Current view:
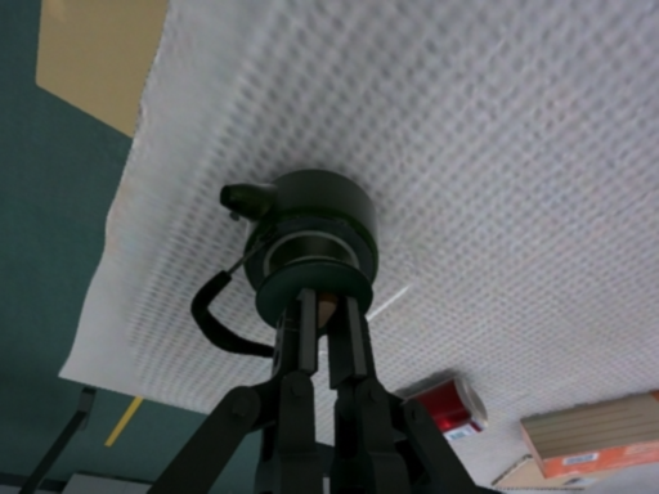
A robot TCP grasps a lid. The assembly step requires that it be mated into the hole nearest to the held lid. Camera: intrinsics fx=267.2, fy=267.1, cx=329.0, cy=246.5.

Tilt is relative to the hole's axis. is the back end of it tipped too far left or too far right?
right
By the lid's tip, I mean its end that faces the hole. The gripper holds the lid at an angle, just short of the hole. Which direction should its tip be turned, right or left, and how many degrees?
Right, 5.0 degrees
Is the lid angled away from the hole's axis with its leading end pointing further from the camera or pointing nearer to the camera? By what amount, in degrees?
Nearer, 5.8 degrees
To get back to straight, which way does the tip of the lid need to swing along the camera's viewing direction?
Away from the camera
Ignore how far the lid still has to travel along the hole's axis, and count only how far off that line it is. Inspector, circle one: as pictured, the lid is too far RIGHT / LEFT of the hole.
Right
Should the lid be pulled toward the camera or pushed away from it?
pushed
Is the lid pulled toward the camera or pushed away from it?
pulled
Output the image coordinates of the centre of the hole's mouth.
(311, 272)
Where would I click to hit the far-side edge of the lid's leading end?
(312, 311)
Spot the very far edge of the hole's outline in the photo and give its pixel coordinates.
(310, 303)
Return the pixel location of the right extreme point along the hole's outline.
(354, 274)
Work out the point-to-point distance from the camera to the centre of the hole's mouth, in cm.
16.7 cm
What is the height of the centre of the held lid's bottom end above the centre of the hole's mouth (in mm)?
17 mm
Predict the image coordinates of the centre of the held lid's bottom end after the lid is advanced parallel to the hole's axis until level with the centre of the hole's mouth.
(315, 267)
